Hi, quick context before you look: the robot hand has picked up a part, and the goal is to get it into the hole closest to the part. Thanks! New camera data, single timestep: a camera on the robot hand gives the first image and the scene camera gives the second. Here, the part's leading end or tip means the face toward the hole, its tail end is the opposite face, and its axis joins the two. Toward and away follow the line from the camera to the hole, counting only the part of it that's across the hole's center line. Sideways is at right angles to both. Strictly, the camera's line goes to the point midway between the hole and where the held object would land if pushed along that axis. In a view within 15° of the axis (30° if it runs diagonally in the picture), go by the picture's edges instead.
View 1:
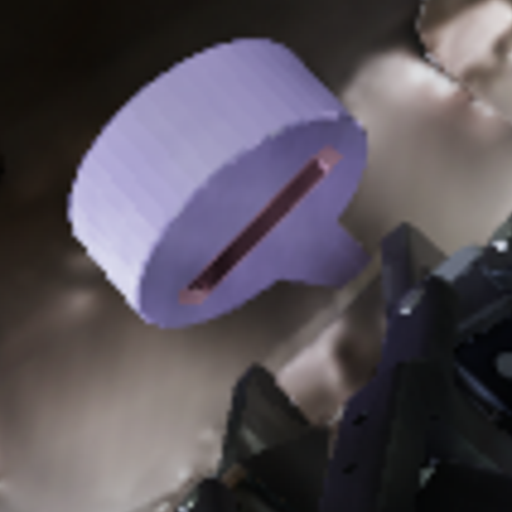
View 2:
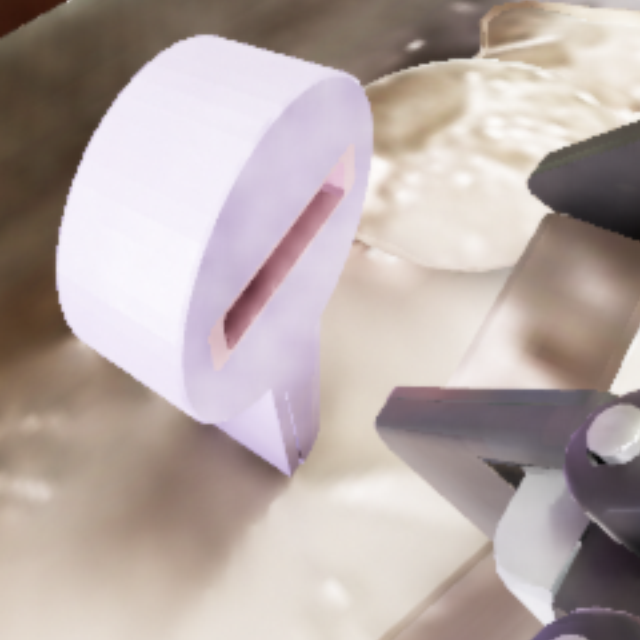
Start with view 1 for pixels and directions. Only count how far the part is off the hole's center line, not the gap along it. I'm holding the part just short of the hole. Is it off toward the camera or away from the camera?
It's off toward the camera.

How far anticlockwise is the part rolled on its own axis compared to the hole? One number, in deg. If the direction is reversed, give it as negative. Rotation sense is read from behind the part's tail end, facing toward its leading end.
9

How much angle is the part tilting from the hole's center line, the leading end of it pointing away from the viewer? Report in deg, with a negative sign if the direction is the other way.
-1
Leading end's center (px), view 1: (341, 318)
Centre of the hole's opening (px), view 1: (259, 228)
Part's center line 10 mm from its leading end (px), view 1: (371, 355)
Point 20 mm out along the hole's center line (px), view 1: (317, 293)
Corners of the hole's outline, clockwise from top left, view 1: (314, 157), (330, 168), (207, 294), (186, 288)
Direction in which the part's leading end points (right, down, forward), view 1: [-0.61, -0.74, 0.27]
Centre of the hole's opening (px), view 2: (289, 251)
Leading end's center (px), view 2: (488, 322)
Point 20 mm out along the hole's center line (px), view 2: (417, 311)
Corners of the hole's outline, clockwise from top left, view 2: (344, 156), (345, 193), (228, 354), (221, 319)
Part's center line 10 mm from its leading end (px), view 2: (575, 364)
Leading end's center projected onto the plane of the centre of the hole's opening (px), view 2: (290, 233)
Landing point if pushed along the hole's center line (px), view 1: (255, 221)
